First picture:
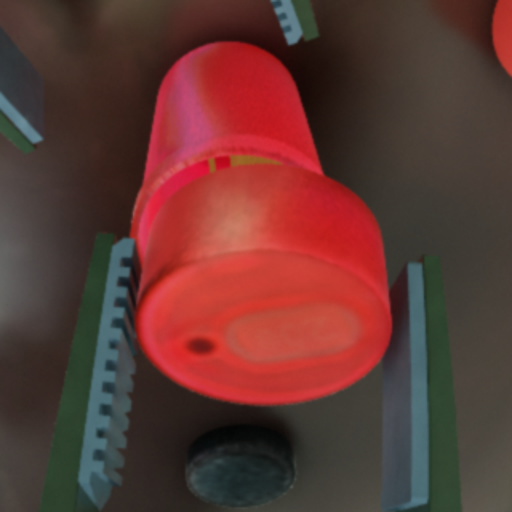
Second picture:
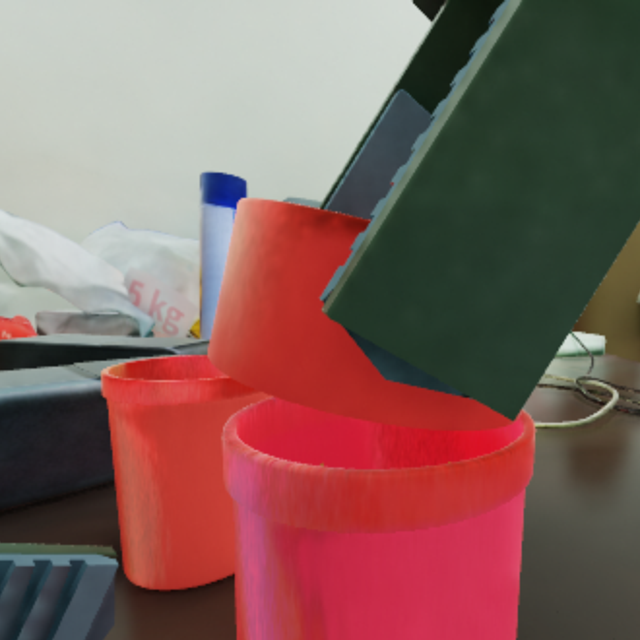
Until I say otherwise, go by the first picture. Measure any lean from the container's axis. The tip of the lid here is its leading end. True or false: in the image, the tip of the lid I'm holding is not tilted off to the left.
True
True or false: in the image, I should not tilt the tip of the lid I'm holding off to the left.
False
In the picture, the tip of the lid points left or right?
right
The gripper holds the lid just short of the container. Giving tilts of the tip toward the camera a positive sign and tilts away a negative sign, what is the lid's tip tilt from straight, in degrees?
+10°
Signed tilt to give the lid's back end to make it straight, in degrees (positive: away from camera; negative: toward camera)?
-10°
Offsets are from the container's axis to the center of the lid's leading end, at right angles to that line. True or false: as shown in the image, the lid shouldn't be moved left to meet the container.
False
